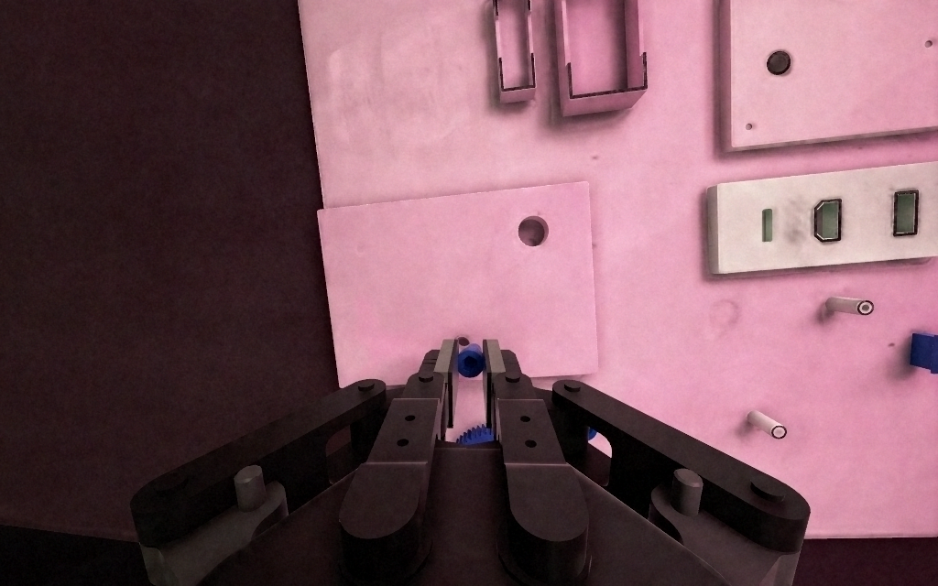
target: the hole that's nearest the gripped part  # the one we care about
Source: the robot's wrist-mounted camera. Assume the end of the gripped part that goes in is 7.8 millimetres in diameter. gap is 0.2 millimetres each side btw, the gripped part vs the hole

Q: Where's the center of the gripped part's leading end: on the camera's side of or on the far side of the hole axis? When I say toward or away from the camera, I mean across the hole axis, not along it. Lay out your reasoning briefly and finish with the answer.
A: Leading end at (474,350), hole at (462,344)
Gap along the axis ≈ 14.9 mm
Pushed straight in, it lands at (475,343)
Its miss has a component of 5.3 px towards the camera
Scale that way ≈ 1.73 px/mm
Offset = 5.3 / 1.73 = 3.1 mm
So: Camera's side
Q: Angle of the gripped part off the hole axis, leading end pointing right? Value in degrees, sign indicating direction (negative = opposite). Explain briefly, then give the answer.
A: Leading end at (474,350)
20 mm back along its center line: (470,360)
If it were straight, that would be at (471,362)
The difference has a component of 1.0 px left
At about 2.19 px/mm, that's 1.0 / 2.19 = 0.5 mm
Its tail end leans asin(0.5 / 20) = 1° that way, so its leading end points right
So: +1
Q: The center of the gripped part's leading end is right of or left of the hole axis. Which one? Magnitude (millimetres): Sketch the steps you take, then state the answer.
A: Leading end at (474,350), hole at (462,344)
Gap along the axis ≈ 14.9 mm
Pushed straight in, it lands at (475,343)
Its miss has a component of 12.8 px right
Scale that way ≈ 1.78 px/mm
Offset = 12.8 / 1.78 = 7.2 mm
So: Right, 7.2 mm
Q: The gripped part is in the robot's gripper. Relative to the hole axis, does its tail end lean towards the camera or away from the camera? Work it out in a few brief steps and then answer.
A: If it were straight, the gripped part would be seen about 16° from end-on
It's seen about 13° from end-on
Its tail end leans 16 - 13 = 3° towards the camera, so its leading end points away from the camera
So: Towards
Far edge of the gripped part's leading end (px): (471,357)
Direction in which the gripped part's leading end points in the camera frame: [0.09, -0.05, 0.99]
